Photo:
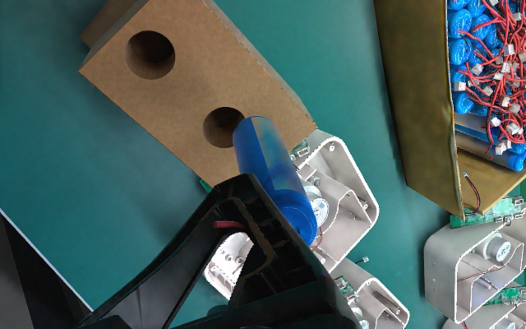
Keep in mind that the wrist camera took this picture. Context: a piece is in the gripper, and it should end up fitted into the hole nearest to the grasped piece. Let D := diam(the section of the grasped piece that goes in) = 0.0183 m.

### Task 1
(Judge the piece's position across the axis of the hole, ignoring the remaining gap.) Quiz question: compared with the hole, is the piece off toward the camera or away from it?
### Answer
Toward it
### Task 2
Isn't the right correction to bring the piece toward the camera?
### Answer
No
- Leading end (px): (255, 136)
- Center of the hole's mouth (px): (225, 128)
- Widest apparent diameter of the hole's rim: 45 px
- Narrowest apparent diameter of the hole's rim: 41 px
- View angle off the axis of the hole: 24°
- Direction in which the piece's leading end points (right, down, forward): [-0.15, -0.46, 0.88]
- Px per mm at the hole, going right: 2.3
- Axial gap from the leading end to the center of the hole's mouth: 25.4 mm
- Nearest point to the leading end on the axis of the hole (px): (230, 153)
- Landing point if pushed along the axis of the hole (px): (247, 112)
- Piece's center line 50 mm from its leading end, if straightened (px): (278, 205)
